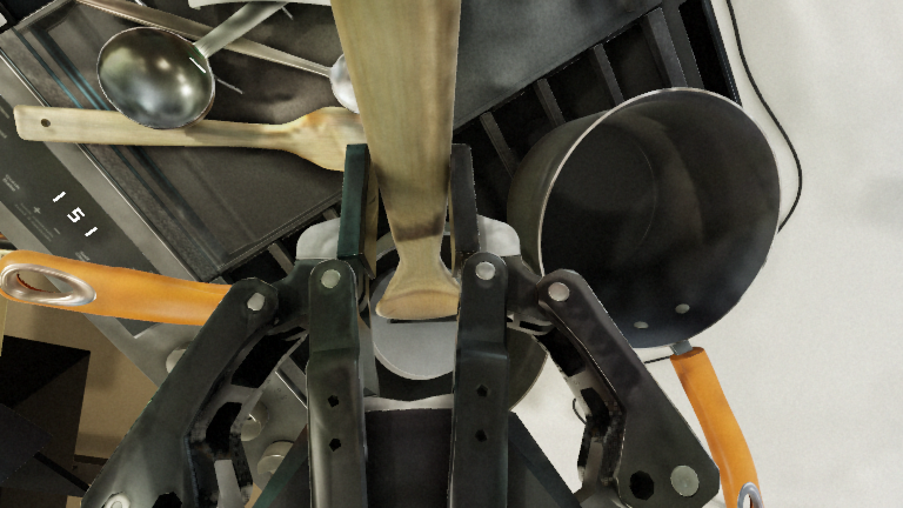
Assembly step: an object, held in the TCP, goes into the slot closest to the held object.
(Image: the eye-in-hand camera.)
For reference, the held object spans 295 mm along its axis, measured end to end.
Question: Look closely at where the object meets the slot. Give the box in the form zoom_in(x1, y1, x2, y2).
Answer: zoom_in(360, 80, 670, 390)
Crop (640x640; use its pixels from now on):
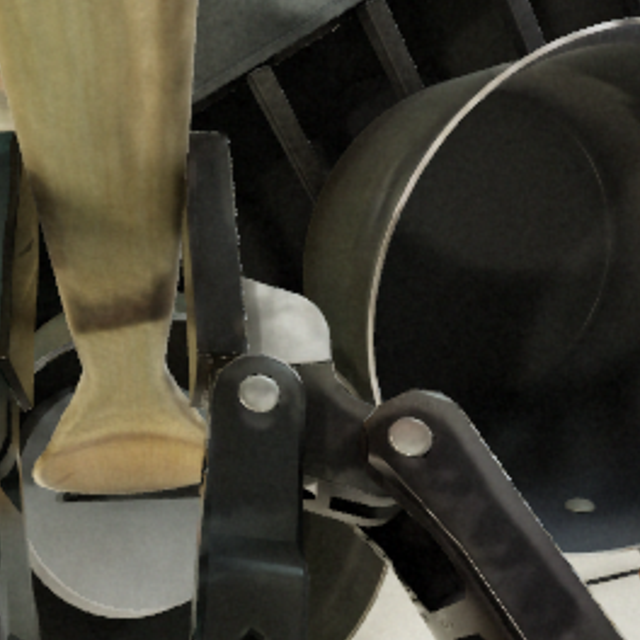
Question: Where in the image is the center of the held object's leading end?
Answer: (134, 487)
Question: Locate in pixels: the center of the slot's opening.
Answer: (137, 488)
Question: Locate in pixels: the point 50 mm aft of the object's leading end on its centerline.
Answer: (131, 451)
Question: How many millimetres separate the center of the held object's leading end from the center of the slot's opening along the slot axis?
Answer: Unclear at this size: roughly 5 to 40 mm. A closer look would help.
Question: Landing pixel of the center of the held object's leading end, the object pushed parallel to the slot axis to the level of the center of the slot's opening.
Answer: (128, 494)
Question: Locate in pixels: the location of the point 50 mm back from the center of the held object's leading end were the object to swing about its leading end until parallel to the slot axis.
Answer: (160, 454)
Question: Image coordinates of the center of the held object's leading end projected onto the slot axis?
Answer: (143, 480)
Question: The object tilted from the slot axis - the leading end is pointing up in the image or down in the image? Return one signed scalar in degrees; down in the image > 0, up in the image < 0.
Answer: 0.6
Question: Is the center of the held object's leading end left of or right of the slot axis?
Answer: left
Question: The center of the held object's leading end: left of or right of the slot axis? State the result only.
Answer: left
